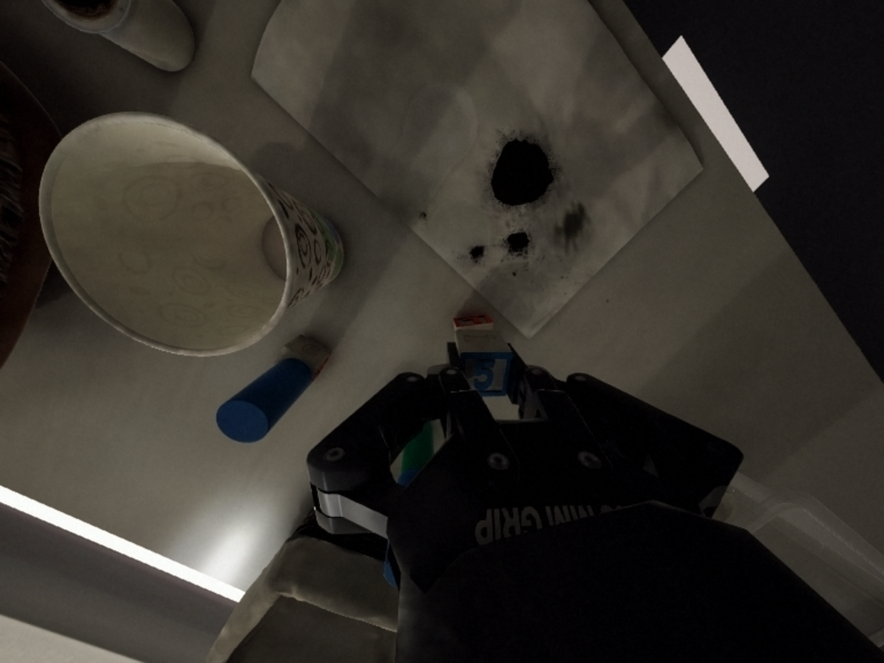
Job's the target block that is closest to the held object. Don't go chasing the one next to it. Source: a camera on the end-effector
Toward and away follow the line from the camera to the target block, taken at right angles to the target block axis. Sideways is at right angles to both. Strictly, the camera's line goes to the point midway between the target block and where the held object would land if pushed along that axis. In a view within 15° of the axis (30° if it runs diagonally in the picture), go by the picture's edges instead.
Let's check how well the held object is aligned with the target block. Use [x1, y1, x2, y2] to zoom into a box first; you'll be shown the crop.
[410, 290, 530, 410]
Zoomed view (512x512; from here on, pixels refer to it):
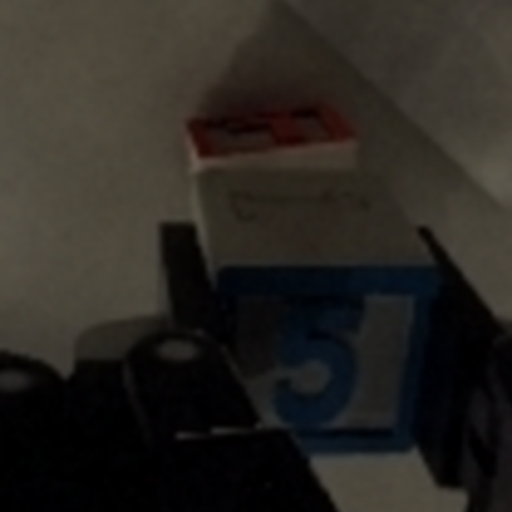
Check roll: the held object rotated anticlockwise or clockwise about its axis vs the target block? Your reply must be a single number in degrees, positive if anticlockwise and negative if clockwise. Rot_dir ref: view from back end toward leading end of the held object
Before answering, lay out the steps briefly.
Across its leading end, its midline runs from (188, 256) to (374, 256)
Matched to the target block, that would run from (188, 267) to (375, 244)
So it's rolled about 8° clockwise
Answer: -8
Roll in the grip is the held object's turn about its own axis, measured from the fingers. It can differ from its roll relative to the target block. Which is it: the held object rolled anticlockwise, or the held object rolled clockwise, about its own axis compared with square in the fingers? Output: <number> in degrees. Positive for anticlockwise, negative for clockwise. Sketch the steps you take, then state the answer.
Across its leading end, its midline runs from (188, 256) to (374, 256)
Square in the fingers, that would run from (188, 255) to (374, 256)
So it's rolled about 0°
Answer: 0
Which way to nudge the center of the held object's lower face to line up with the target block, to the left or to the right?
right
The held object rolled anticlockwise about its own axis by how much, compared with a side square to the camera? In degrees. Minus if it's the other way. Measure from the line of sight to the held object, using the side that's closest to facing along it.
-21
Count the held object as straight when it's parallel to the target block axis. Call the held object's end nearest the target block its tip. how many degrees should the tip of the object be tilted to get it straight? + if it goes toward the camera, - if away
-7°
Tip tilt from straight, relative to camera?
7° toward the camera.
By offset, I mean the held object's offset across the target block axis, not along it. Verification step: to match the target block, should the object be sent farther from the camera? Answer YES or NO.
YES
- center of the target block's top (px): (285, 227)
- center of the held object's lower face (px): (281, 256)
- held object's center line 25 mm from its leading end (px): (312, 343)
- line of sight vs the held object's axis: 30 degrees
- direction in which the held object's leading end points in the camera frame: [-0.05, -0.41, 0.91]
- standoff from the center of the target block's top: 29.8 mm
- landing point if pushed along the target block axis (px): (255, 196)
